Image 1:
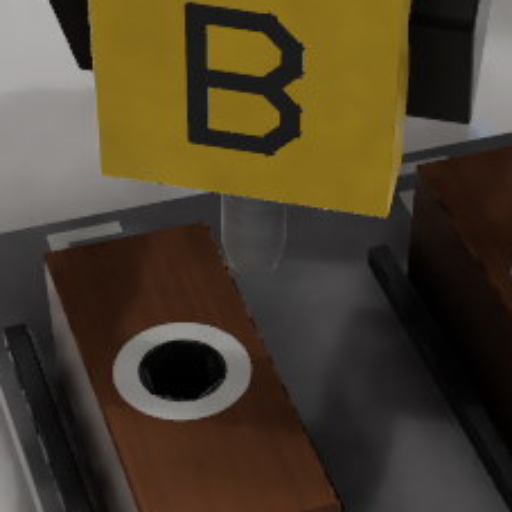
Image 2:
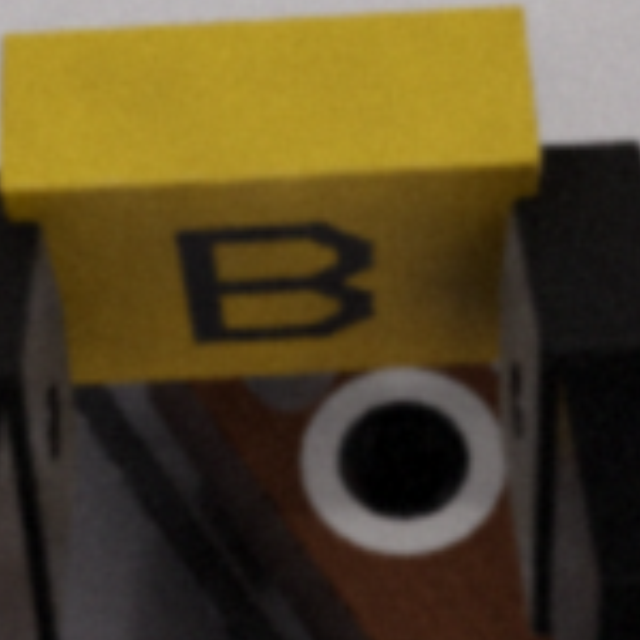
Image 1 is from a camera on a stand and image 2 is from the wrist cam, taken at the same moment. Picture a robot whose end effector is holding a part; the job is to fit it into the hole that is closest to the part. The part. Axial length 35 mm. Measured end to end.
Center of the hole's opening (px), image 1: [182, 369]
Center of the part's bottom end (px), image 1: [253, 263]
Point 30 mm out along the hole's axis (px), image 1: [170, 134]
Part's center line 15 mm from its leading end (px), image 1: [254, 133]
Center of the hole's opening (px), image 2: [404, 460]
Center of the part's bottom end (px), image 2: [290, 379]
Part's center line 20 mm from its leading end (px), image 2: [277, 234]
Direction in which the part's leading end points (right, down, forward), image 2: [0.03, 0.54, 0.84]
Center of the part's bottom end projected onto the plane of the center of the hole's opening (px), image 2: [298, 477]
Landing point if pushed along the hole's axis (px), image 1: [253, 374]

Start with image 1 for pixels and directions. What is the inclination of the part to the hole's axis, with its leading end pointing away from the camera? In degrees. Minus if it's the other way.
-3

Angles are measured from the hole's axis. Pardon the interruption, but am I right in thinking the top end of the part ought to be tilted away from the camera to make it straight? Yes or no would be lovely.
No

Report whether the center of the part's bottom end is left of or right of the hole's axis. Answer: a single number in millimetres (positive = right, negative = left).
7

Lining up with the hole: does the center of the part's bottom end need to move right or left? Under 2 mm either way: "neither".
Left

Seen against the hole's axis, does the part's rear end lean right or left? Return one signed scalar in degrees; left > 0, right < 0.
-1

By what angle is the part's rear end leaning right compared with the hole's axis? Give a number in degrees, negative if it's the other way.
1
